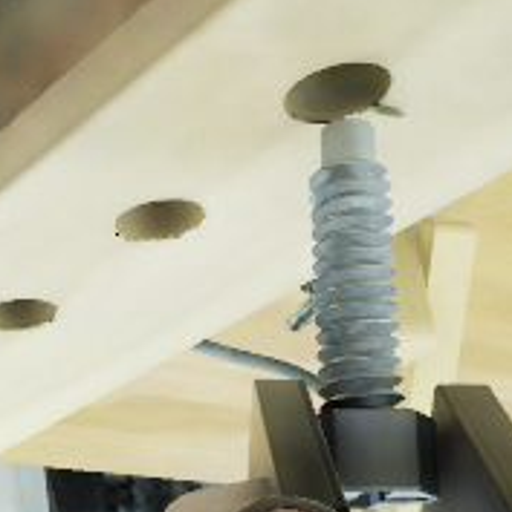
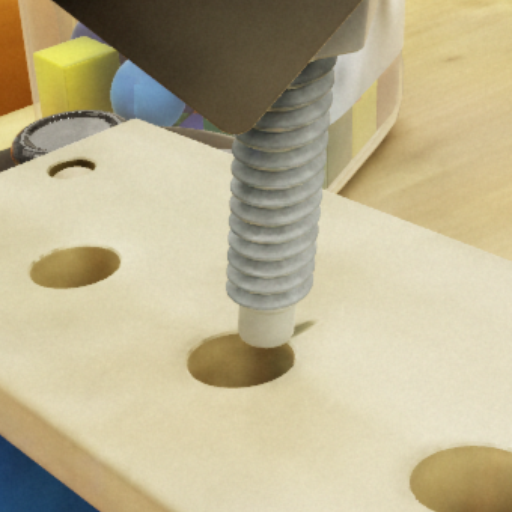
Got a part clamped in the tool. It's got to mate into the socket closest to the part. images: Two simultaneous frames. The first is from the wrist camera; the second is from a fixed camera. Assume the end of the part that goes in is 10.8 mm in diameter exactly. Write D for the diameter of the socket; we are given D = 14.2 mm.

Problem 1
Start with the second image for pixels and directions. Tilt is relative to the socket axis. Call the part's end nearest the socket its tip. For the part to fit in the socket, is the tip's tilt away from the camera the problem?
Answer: Yes

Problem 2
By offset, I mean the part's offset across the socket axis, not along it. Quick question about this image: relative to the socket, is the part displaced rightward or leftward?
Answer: It's displaced rightward.

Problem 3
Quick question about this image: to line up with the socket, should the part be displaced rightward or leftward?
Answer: It should be displaced leftward.

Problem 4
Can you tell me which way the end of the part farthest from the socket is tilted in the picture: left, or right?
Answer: Right

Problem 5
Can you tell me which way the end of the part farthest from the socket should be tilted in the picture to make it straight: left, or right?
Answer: Left

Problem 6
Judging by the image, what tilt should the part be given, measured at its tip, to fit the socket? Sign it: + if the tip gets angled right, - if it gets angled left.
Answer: 5.0°
